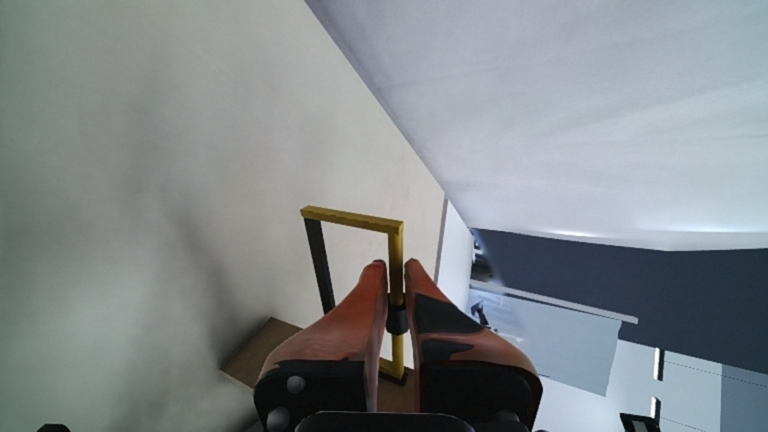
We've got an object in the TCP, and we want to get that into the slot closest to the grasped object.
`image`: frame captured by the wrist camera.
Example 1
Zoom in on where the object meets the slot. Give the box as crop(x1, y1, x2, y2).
crop(240, 192, 480, 432)
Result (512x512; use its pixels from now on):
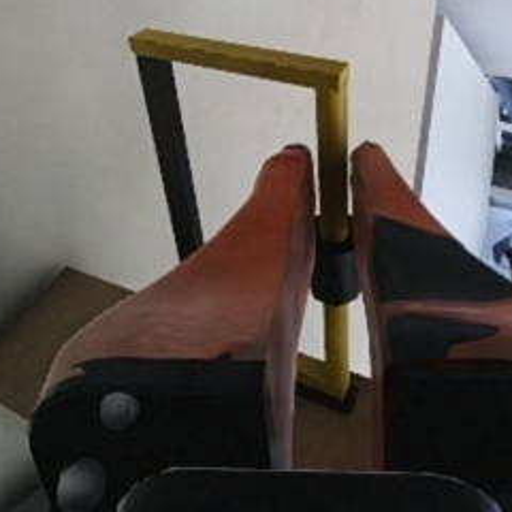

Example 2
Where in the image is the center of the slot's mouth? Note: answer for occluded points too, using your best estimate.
(270, 367)

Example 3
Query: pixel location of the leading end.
(265, 356)

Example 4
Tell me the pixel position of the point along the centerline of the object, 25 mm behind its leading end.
(259, 303)

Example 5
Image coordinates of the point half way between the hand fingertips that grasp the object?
(331, 176)

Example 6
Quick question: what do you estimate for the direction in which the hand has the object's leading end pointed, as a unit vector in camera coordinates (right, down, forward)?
[0.04, 0.89, 0.45]

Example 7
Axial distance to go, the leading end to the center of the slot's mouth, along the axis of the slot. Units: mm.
2.5 mm

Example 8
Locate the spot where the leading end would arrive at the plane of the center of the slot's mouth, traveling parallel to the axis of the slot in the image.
(267, 361)

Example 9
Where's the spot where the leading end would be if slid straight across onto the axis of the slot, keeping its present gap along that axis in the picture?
(268, 363)

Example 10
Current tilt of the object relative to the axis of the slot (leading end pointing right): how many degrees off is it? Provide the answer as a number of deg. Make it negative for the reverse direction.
-5

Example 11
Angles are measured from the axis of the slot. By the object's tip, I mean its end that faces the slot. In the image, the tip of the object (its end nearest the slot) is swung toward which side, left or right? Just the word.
left
